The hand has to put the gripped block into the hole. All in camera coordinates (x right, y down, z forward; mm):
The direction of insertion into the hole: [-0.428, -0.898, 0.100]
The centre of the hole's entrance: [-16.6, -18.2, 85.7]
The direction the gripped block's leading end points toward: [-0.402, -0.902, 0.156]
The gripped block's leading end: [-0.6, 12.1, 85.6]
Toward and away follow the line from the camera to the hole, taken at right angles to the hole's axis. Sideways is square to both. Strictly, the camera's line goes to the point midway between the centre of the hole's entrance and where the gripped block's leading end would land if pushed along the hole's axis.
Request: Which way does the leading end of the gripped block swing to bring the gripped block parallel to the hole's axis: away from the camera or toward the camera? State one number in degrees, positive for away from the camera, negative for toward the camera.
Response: -3
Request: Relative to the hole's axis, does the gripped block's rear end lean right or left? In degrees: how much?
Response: 2° left
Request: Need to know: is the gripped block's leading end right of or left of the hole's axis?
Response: right
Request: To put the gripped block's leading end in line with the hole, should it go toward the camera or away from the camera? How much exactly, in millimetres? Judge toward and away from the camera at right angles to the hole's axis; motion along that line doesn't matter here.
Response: 3.2 mm toward
